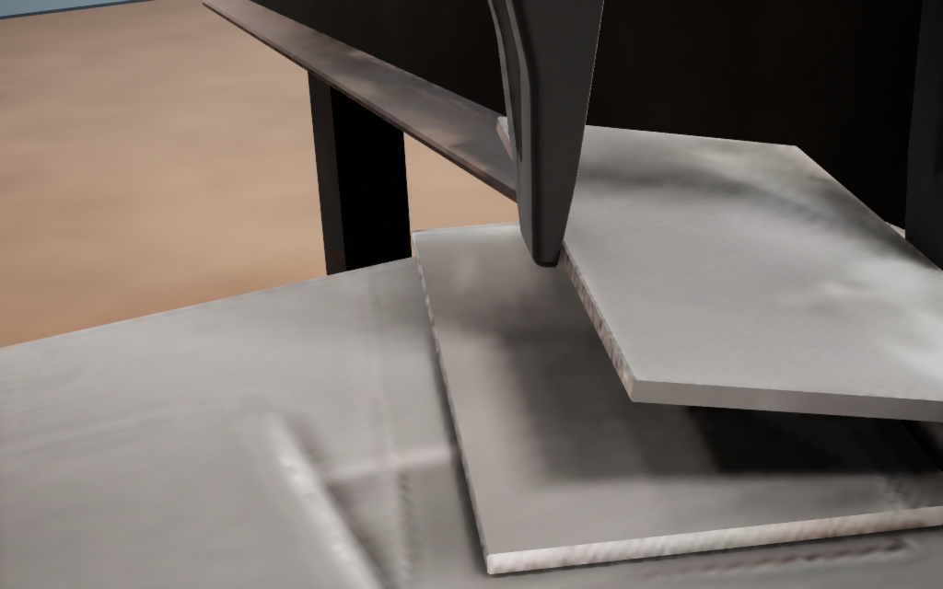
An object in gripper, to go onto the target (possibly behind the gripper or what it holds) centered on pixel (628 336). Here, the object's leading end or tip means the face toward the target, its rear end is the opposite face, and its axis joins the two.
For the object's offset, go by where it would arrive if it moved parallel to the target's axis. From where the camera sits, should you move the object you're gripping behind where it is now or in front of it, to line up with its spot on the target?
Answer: In front
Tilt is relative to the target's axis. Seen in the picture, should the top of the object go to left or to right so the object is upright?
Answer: left
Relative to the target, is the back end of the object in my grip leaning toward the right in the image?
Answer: Yes
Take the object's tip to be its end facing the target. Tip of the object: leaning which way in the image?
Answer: Left
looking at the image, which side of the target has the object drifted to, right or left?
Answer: right
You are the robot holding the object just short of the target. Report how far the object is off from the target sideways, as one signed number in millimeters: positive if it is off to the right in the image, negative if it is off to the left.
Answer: +16.3 mm
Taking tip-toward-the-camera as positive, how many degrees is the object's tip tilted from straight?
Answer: 3 degrees
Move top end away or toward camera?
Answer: toward
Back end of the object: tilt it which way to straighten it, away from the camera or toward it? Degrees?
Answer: Toward the camera, 3°
